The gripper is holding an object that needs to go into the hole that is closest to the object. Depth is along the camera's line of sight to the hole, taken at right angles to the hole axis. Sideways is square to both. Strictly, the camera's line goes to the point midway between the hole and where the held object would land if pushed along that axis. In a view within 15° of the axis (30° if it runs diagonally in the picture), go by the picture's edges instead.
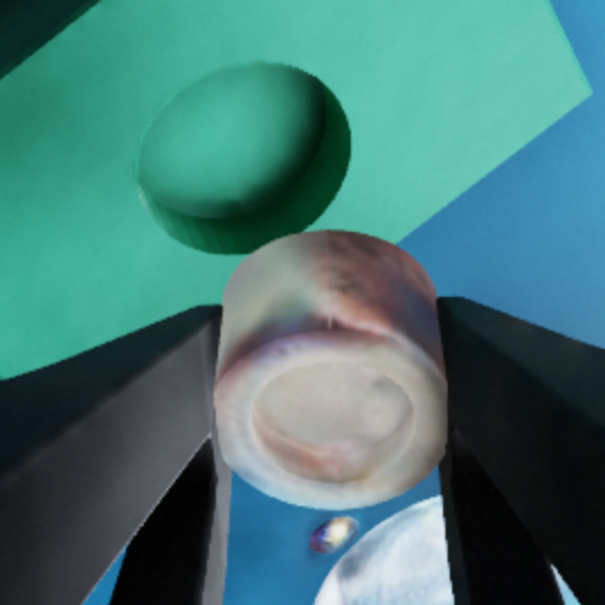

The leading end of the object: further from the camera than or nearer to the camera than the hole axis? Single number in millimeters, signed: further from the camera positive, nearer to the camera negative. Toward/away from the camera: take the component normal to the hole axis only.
0
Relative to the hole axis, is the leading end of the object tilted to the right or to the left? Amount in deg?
right, 19.0°
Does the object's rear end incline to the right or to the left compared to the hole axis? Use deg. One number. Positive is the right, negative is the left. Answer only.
-19.0
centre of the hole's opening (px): (247, 164)
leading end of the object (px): (330, 314)
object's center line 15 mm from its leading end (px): (331, 425)
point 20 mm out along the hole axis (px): (299, 254)
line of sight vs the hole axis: 34.1°
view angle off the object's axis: 41.1°
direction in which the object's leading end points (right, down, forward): [-0.05, -0.61, 0.79]
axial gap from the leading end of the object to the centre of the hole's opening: 30 mm
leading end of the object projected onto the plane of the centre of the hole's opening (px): (245, 166)
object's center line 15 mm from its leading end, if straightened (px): (388, 415)
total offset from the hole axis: 0 mm
